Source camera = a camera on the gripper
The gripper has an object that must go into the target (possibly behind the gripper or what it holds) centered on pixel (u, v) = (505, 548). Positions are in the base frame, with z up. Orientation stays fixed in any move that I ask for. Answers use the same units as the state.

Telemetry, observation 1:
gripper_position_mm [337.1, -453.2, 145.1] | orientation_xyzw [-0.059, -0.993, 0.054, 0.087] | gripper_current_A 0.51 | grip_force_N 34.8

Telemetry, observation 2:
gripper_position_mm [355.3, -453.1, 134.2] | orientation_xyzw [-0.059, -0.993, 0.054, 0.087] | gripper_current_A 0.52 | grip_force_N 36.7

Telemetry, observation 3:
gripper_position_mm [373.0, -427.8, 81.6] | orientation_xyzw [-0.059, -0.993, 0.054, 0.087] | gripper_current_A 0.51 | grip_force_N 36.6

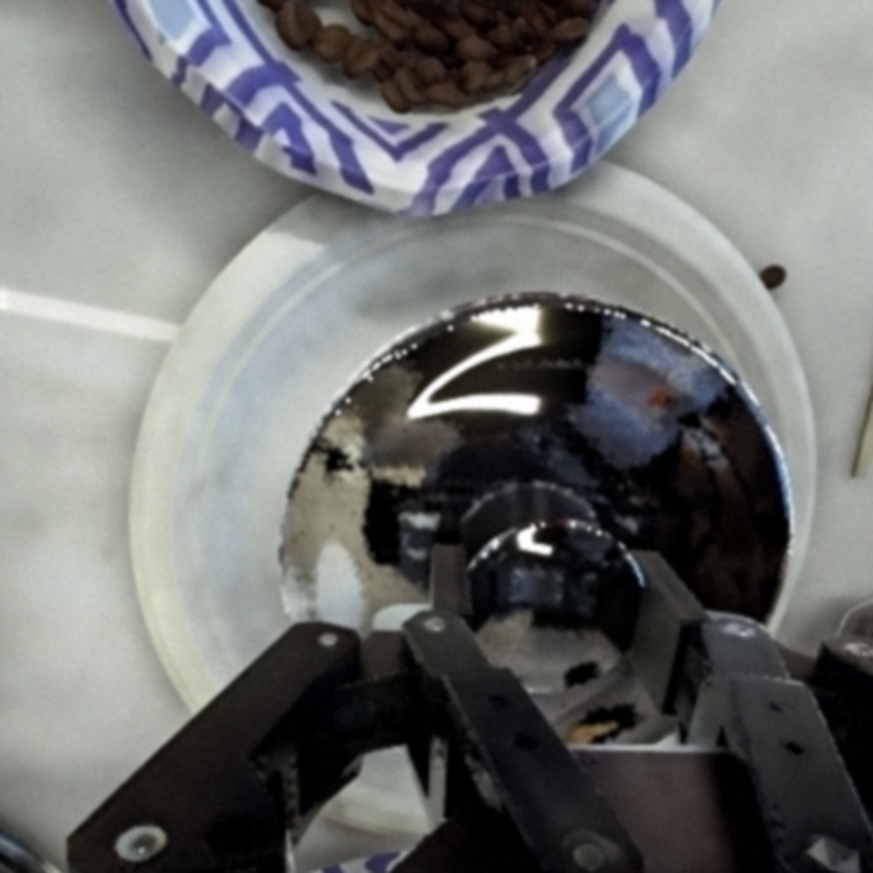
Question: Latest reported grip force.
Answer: 36.6 N

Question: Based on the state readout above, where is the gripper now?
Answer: [373.0, -427.8, 81.6]

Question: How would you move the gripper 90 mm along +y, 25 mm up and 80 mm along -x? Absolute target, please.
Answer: [293.0, -337.8, 106.6]
